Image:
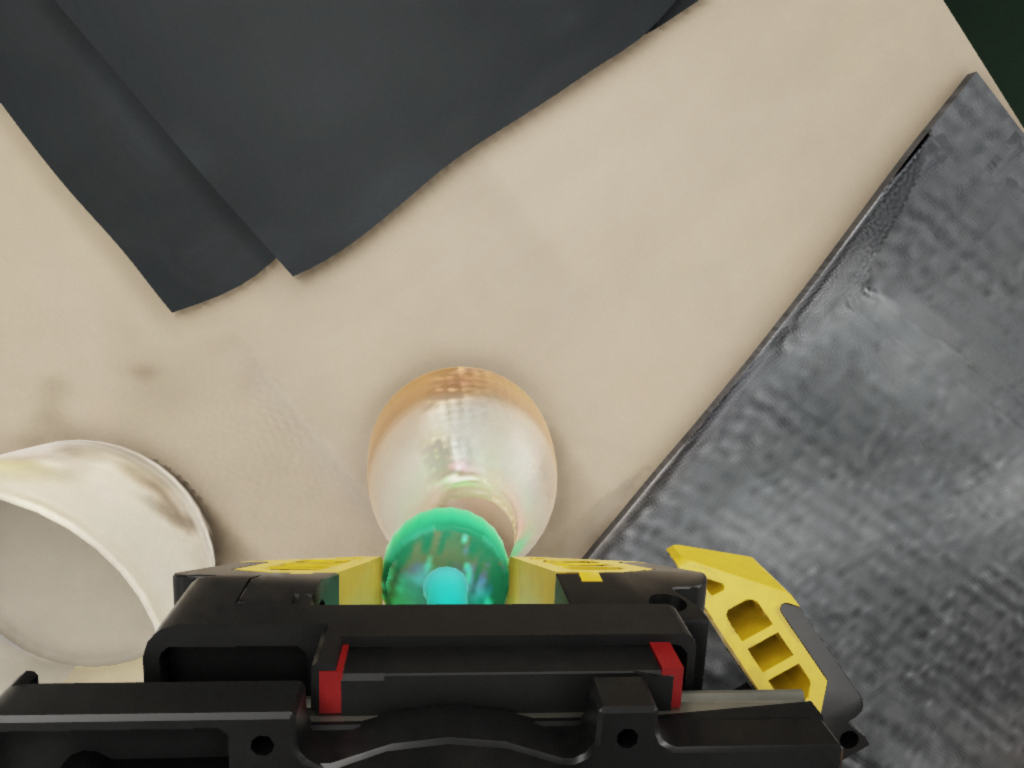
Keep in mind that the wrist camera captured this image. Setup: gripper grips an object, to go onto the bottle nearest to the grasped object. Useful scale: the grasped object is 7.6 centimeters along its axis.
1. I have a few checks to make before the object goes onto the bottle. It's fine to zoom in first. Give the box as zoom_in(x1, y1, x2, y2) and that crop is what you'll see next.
zoom_in(290, 430, 570, 710)
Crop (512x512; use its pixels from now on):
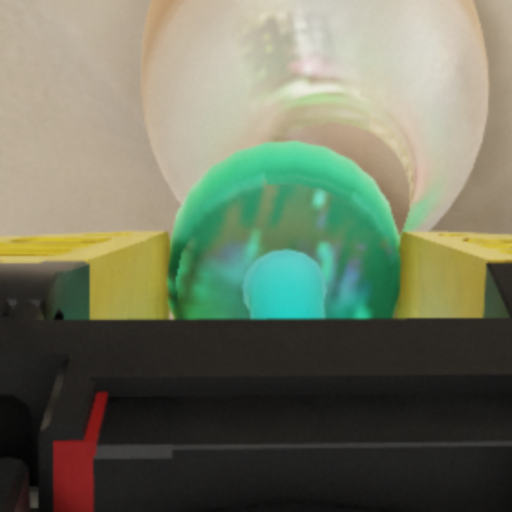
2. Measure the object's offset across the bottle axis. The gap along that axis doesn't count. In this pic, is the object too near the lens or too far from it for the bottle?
Too far
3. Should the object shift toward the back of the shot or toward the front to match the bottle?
Toward the front
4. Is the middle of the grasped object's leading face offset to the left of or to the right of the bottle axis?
Left
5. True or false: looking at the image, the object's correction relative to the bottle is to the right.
True
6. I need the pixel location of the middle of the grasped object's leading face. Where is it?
(284, 246)
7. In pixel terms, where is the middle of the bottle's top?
(330, 200)
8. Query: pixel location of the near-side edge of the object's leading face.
(274, 139)
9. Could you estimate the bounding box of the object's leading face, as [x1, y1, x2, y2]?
[170, 139, 397, 351]
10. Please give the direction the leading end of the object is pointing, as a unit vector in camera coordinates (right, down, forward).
[-0.09, -0.19, 0.98]
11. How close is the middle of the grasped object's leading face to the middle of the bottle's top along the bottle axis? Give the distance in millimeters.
10.7 mm
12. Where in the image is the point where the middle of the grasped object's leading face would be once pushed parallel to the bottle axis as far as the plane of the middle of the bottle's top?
(283, 216)
